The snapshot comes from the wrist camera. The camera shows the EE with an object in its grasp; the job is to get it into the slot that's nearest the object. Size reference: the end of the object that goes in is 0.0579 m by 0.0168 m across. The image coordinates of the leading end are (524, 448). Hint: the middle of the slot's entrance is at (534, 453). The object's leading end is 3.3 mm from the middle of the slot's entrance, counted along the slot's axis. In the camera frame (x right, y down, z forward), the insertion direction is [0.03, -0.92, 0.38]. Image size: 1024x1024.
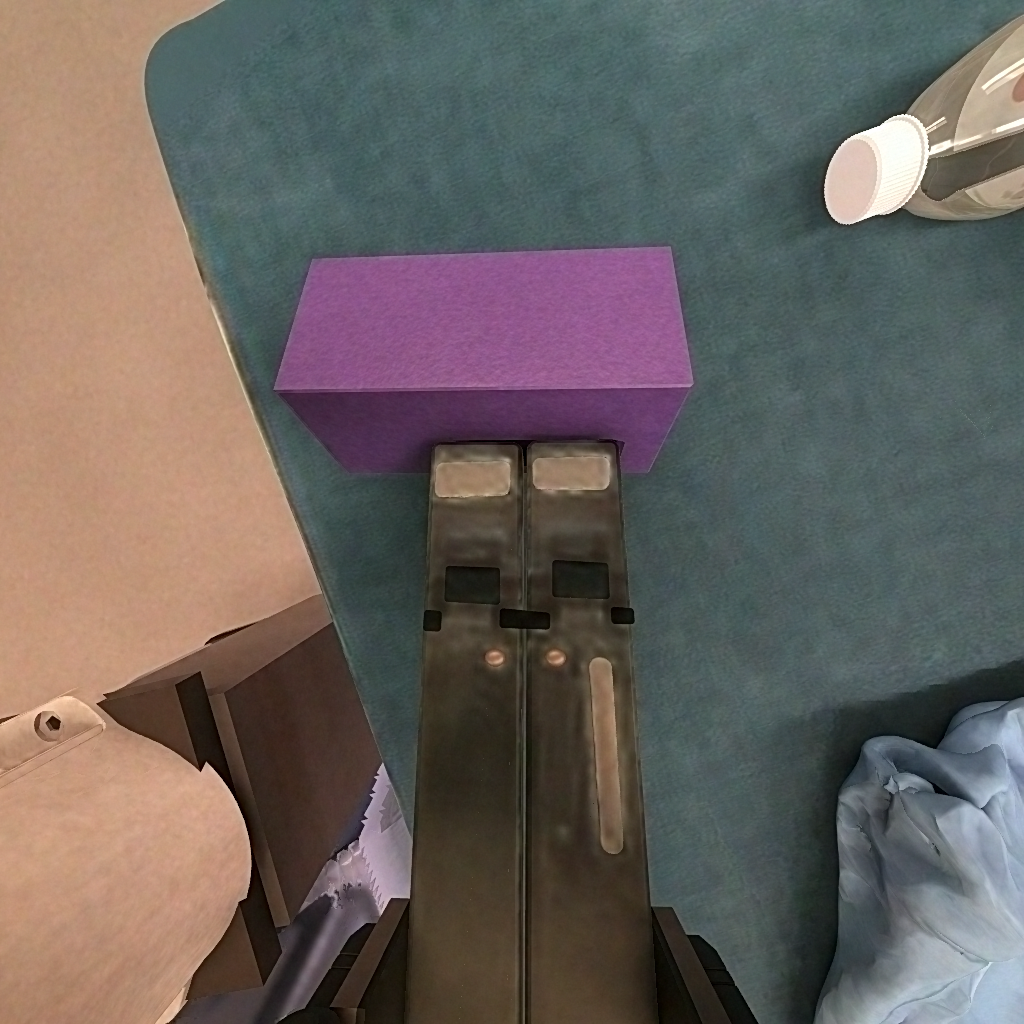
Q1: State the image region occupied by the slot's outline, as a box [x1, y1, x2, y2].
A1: [445, 439, 626, 466]
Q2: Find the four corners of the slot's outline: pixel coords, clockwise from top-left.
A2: (445, 440), (626, 439), (616, 465), (455, 466)
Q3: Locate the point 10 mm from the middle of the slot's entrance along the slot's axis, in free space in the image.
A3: (534, 479)
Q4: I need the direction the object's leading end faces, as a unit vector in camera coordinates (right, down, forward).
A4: [0.01, -0.97, 0.25]
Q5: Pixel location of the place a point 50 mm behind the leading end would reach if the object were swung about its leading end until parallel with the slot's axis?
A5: (521, 604)
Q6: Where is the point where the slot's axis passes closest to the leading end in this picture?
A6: (534, 462)
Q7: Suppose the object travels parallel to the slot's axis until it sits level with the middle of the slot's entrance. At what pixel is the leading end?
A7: (524, 439)
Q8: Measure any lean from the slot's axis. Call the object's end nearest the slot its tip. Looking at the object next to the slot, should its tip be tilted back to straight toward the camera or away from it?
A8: Its tip should be tilted back away from the camera.
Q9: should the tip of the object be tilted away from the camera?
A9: yes
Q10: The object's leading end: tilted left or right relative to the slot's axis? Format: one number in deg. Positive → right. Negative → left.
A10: -1
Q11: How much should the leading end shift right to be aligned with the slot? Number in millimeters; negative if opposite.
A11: 3.4
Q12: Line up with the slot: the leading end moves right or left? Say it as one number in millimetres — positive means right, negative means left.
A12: 3.4
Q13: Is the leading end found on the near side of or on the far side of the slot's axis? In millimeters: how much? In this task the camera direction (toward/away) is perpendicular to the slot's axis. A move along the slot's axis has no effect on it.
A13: near side, 9.0 mm
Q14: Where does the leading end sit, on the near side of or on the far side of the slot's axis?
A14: near side
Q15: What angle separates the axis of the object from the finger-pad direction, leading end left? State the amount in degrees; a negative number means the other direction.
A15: -1
